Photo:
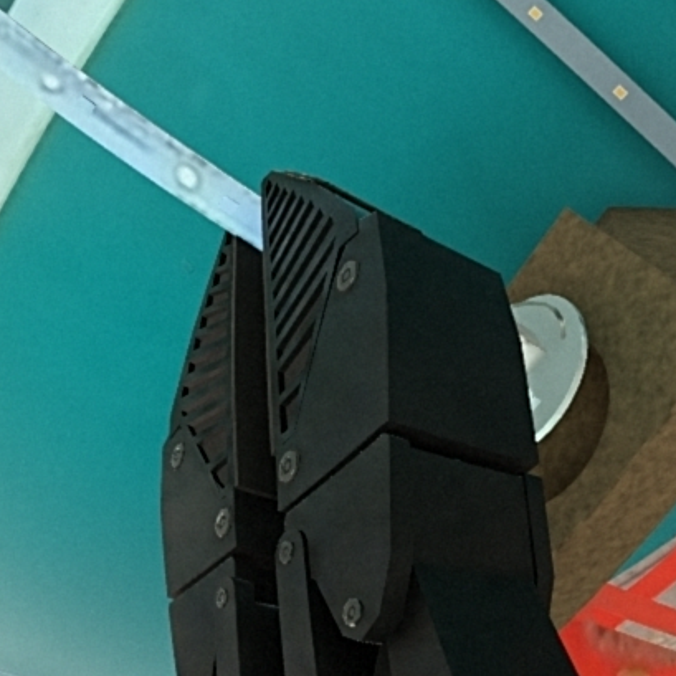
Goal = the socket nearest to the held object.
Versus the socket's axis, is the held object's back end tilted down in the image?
No
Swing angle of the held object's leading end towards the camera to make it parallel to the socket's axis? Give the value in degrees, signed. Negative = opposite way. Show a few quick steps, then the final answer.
Leading end at (521, 377)
50 mm back along its center line: (344, 274)
If it were straight, that would be at (348, 288)
The difference has a component of 11.0 px farther from the camera
At about 2.17 px/mm, that's 11.0 / 2.17 = 5.1 mm
Its back end leans asin(5.1 / 50) = 6° that way, so its leading end points closer to the camera
So: -6
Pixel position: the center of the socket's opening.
(530, 418)
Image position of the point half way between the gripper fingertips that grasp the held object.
(303, 230)
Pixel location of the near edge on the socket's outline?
(596, 448)
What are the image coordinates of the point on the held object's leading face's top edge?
(562, 299)
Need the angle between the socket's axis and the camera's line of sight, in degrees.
48°
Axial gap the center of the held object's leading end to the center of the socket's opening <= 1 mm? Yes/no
No
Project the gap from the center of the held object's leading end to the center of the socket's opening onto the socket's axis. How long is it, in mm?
8.3 mm
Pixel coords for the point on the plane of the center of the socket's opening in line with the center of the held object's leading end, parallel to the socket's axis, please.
(545, 388)
